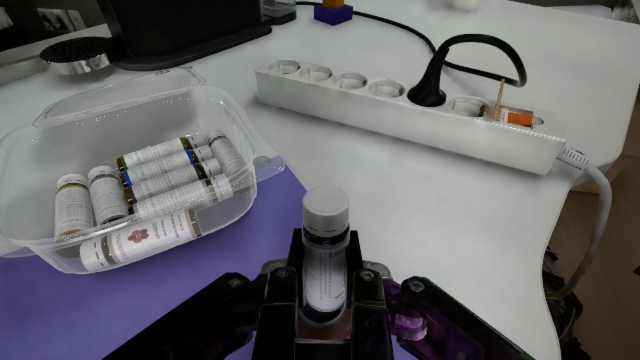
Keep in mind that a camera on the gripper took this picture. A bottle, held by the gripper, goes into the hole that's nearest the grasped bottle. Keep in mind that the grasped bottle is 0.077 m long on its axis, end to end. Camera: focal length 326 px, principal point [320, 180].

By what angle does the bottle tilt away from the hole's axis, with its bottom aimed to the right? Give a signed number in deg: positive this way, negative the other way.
+1

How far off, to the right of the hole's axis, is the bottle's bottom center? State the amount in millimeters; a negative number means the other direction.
+2

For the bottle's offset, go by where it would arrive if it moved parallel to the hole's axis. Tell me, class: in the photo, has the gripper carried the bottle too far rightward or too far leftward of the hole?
It has carried it too far rightward.

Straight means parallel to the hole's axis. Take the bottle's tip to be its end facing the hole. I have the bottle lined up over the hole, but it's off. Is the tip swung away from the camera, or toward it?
Toward the camera.

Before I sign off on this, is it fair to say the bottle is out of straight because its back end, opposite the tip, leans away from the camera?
Yes

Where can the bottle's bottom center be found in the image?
[325, 297]

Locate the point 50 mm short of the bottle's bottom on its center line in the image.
[325, 239]

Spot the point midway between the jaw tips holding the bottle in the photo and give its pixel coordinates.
[325, 245]

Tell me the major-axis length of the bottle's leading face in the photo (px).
39 px

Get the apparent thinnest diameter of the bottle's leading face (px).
35 px

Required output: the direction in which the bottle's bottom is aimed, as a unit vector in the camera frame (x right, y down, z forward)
[0.01, 0.80, 0.61]

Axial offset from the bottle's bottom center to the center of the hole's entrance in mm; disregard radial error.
2 mm

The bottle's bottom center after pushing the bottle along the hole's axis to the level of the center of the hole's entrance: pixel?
[325, 299]

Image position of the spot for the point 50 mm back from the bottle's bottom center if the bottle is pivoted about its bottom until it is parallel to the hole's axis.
[326, 249]
